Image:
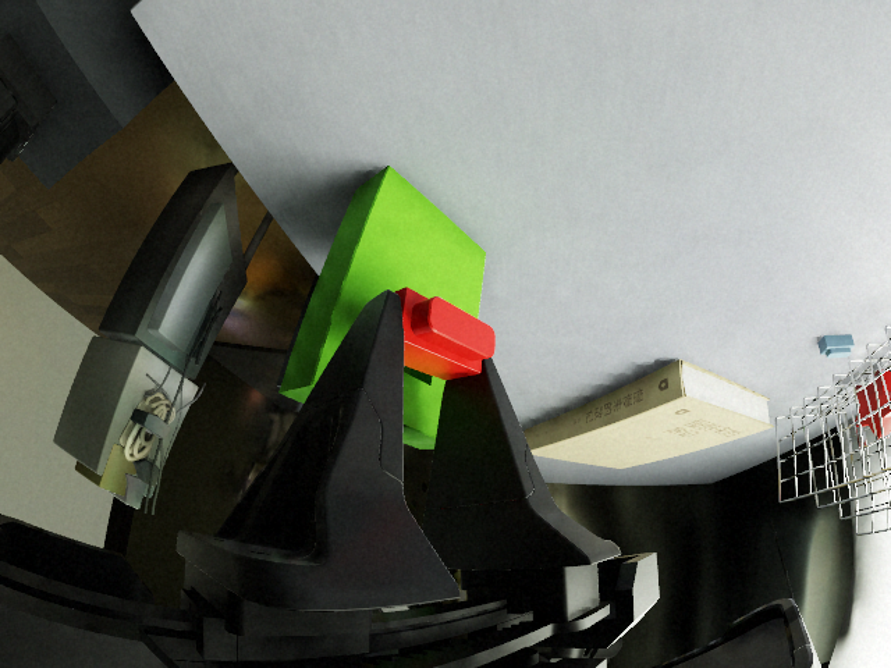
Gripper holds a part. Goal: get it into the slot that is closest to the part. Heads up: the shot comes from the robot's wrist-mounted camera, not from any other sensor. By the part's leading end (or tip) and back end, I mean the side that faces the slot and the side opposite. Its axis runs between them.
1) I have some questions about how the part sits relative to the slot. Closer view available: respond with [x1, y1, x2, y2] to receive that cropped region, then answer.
[260, 230, 550, 520]
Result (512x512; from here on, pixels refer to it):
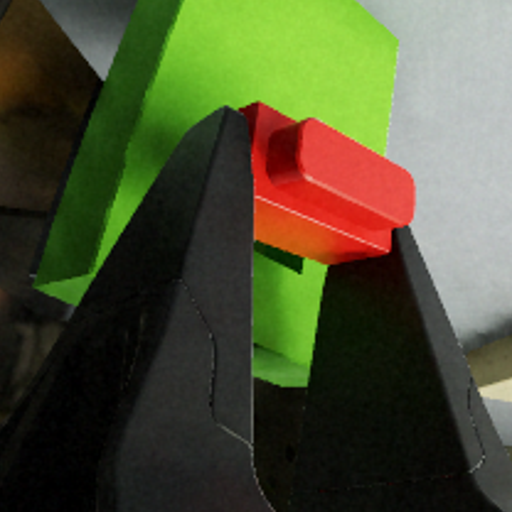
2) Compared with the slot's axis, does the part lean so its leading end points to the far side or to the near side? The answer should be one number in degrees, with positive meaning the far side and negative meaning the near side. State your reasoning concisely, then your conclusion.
Leading end at (264, 200)
20 mm back along its center line: (353, 176)
If it were straight, that would be at (354, 175)
The difference has a component of 1.8 px to the near side
At about 4.01 px/mm, that's 1.8 / 4.01 = 0.4 mm
Its back end leans asin(0.4 / 20) = 1° that way, so its leading end points to the far side
Final answer: 1
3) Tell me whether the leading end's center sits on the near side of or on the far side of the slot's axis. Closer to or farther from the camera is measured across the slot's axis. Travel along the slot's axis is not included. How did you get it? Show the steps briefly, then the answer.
Leading end at (264, 200), slot at (248, 204)
Gap along the axis ≈ 13.4 mm
Pushed straight in, it lands at (215, 215)
Its miss has a component of 34.4 px to the near side
Scale that way ≈ 3.92 px/mm
Offset = 34.4 / 3.92 = 8.8 mm
Final answer: Near side
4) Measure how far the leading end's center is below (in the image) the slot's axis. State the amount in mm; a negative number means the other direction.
0.2
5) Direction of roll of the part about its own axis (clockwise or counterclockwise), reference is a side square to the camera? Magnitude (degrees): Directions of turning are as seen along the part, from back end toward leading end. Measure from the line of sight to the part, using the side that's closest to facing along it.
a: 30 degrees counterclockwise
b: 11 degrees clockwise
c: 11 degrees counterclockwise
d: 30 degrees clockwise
d
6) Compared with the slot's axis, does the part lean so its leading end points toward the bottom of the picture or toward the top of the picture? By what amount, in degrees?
Up, 1 degree
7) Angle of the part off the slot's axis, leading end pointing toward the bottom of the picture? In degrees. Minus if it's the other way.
-1
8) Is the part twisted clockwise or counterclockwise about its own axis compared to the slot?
Counterclockwise
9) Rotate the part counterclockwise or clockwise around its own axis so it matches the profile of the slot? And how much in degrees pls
Clockwise, 7 degrees
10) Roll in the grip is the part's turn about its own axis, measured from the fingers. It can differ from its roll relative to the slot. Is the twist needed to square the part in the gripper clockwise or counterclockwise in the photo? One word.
clockwise
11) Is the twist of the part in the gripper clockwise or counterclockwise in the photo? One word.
counterclockwise
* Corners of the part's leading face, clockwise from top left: (195, 126), (332, 191), (326, 266), (180, 212)
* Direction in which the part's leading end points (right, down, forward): [-0.73, 0.20, 0.65]
